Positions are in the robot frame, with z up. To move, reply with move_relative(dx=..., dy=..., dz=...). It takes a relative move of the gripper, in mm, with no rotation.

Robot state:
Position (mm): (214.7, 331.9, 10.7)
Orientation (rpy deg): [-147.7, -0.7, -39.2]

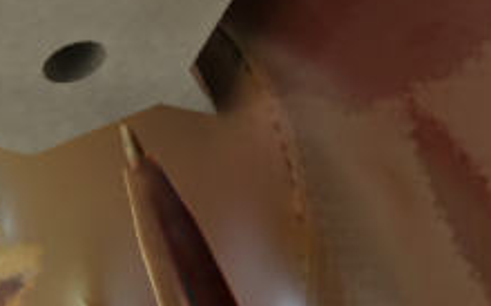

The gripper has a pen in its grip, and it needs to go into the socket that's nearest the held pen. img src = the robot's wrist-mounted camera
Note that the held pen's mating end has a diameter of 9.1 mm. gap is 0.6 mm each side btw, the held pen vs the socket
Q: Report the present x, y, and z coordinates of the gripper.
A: (214.7, 331.9, 10.7)
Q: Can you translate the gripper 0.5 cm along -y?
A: move_relative(dx=0.0, dy=-5.0, dz=0.0)
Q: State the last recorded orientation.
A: [-147.7, -0.7, -39.2]
